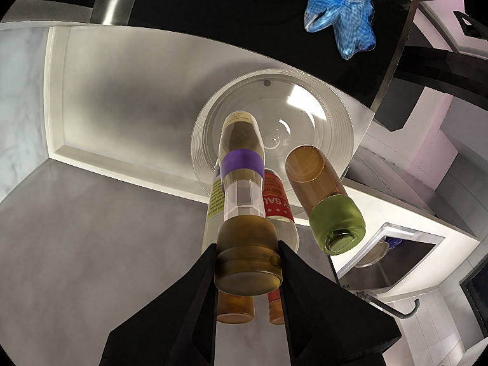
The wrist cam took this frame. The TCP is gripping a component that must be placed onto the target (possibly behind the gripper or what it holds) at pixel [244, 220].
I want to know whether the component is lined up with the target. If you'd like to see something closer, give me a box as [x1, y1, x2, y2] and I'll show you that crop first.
[180, 170, 330, 320]
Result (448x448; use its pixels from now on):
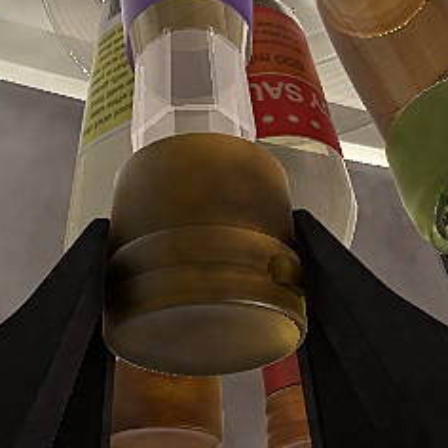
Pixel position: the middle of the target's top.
x=194, y=151
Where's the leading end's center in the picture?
x=200, y=189
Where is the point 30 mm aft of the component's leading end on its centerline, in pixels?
x=204, y=328
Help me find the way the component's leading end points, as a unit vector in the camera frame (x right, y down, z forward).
[-0.01, -0.61, 0.79]
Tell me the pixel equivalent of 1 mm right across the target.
4.6
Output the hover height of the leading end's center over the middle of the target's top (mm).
14.9 mm
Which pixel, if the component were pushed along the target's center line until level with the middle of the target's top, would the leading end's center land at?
x=197, y=137
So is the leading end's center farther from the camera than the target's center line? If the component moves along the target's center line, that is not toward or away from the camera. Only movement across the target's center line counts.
No
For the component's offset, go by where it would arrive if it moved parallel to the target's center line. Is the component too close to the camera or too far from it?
Too close
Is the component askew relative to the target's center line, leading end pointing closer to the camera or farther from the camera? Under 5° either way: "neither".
neither
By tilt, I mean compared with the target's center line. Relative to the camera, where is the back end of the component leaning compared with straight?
Away from the camera
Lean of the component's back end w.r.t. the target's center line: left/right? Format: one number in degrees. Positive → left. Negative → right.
+1
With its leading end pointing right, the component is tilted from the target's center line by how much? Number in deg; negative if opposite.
+1
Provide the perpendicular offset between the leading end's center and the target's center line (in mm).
4.3 mm
